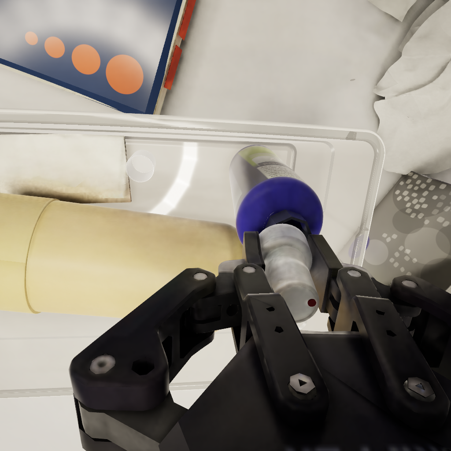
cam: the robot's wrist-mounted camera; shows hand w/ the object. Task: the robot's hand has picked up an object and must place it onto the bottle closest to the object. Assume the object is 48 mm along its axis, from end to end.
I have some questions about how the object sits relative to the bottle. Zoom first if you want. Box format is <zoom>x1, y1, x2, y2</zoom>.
<zoom>200, 200, 350, 350</zoom>
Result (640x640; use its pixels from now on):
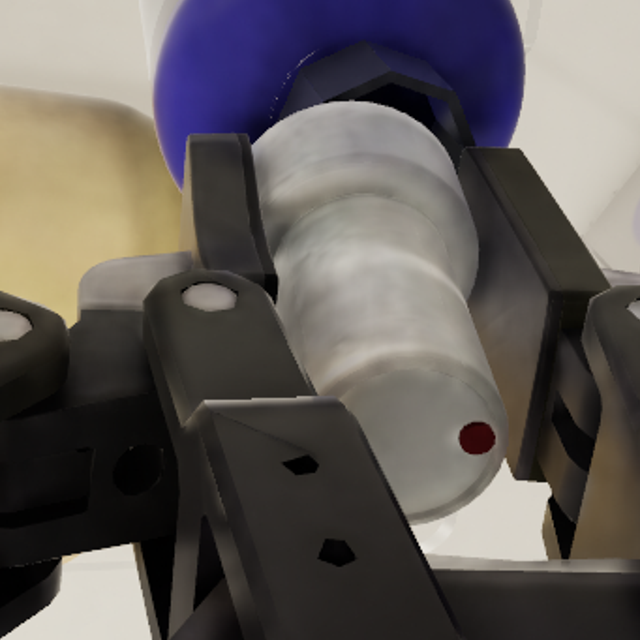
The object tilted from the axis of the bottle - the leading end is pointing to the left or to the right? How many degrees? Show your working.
Leading end at [342, 206]
30 mm back along its center line: [388, 339]
If it were straight, that would be at [420, 330]
The difference has a component of 31.0 px to the left
At about 9.63 px/mm, that's 31.0 / 9.63 = 3.2 mm
Its rear end leans asin(3.2 / 30) = 6° that way, so its leading end points to the right
=> 6° right
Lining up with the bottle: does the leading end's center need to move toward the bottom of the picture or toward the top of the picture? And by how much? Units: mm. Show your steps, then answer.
Leading end at [342, 206], bottle at [387, 159]
Gap along the axis ≈ 2.1 mm
Pushed straight on, it lands at [337, 199]
Its miss has a component of 37.8 px toward the bottom of the picture
Scale that way ≈ 7.57 px/mm
Offset = 37.8 / 7.57 = 5.0 mm
=> 5.0 mm up
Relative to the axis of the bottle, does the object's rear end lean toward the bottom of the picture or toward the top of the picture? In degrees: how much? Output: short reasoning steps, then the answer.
Leading end at [342, 206]
30 mm back along its center line: [388, 339]
If it were straight, that would be at [420, 330]
The difference has a component of 8.3 px toward the bottom of the picture
At about 8.72 px/mm, that's 8.3 / 8.72 = 1.0 mm
Its rear end leans asin(1.0 / 30) = 2° that way, so its leading end points toward the top of the picture
=> 2° down
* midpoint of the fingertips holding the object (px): [341, 212]
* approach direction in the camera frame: [-0.11, -0.35, 0.93]
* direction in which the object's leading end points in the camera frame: [-0.01, -0.39, 0.92]
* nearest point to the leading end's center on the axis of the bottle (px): [392, 166]
